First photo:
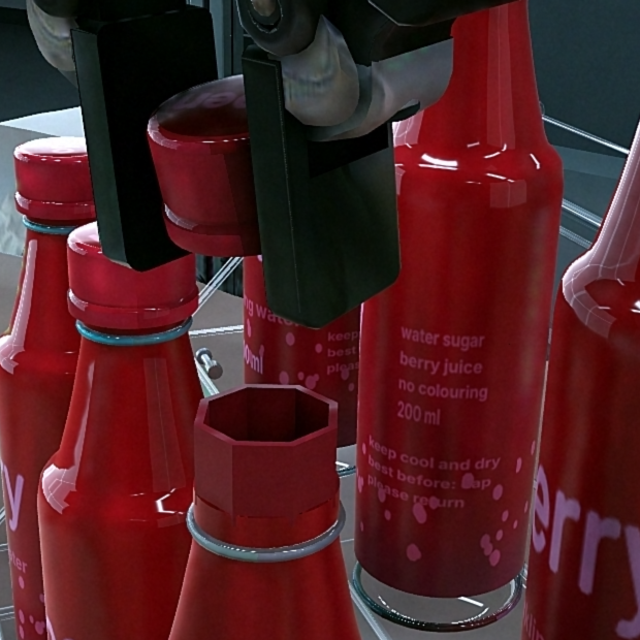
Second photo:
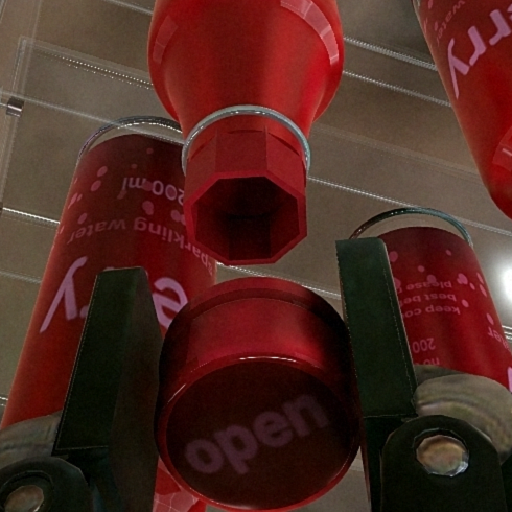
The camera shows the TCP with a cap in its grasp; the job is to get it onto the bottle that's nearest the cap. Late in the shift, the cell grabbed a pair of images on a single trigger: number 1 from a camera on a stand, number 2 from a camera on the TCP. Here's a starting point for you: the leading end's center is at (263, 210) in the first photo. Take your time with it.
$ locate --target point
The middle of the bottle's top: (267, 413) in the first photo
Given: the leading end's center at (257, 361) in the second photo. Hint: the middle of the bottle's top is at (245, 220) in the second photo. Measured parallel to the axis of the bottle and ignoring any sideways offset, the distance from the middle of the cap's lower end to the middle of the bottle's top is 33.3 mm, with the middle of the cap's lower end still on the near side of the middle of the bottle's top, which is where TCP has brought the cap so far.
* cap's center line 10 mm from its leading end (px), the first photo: (250, 149)
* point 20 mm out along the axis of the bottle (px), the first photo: (268, 296)
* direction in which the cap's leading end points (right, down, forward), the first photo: [0.12, 0.84, 0.53]
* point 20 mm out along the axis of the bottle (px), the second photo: (245, 296)
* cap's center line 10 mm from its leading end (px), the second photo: (257, 403)
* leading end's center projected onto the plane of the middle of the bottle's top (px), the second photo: (255, 221)
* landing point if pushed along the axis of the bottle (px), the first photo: (262, 409)

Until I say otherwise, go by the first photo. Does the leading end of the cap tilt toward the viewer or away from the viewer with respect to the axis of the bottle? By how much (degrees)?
9 degrees away

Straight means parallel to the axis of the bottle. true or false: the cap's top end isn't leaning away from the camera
true

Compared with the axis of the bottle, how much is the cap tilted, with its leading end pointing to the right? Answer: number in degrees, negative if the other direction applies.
11

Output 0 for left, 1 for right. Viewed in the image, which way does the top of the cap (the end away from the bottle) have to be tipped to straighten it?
1

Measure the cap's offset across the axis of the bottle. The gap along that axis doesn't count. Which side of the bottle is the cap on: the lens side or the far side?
the far side
